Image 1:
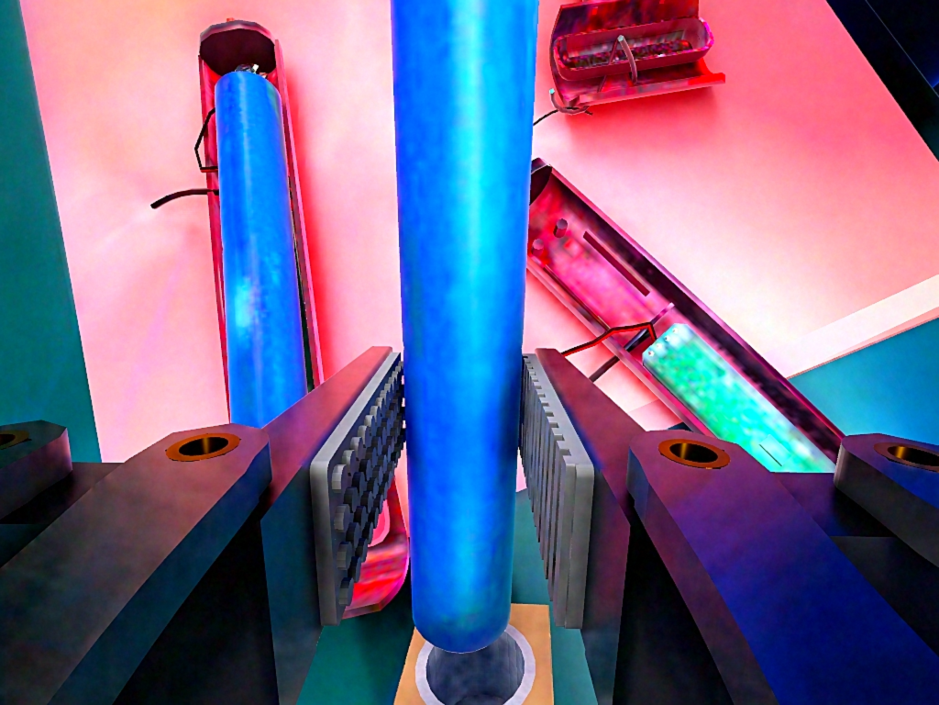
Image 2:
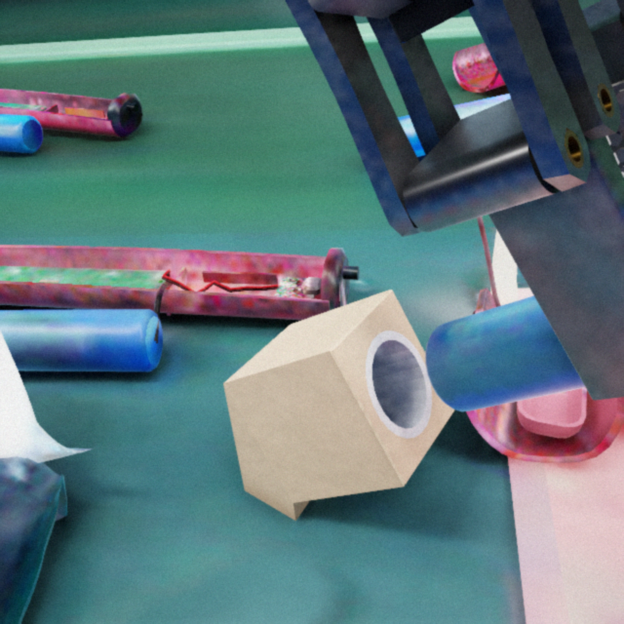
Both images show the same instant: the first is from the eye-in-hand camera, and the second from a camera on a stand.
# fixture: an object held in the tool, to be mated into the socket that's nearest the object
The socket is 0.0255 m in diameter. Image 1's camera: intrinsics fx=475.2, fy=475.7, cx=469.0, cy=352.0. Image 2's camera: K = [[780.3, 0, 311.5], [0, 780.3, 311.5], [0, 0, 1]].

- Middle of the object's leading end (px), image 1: (461, 614)
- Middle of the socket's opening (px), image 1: (475, 664)
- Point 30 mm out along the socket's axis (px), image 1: (467, 567)
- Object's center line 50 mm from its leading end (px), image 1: (462, 437)
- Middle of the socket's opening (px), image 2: (400, 383)
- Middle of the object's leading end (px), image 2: (450, 368)
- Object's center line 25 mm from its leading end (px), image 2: (529, 348)
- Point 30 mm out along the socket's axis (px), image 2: (492, 360)
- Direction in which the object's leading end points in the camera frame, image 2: [-0.67, 0.25, 0.69]
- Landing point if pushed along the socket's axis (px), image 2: (404, 380)
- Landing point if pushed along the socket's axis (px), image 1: (465, 662)
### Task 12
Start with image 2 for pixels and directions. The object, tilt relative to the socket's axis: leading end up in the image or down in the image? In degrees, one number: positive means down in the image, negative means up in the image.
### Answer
0
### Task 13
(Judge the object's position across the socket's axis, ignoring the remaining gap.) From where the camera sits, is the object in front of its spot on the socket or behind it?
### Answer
behind
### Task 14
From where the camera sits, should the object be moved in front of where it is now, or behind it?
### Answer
in front
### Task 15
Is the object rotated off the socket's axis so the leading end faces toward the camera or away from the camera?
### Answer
Away
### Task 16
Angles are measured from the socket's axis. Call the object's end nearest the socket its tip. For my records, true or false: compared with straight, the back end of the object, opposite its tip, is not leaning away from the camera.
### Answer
True
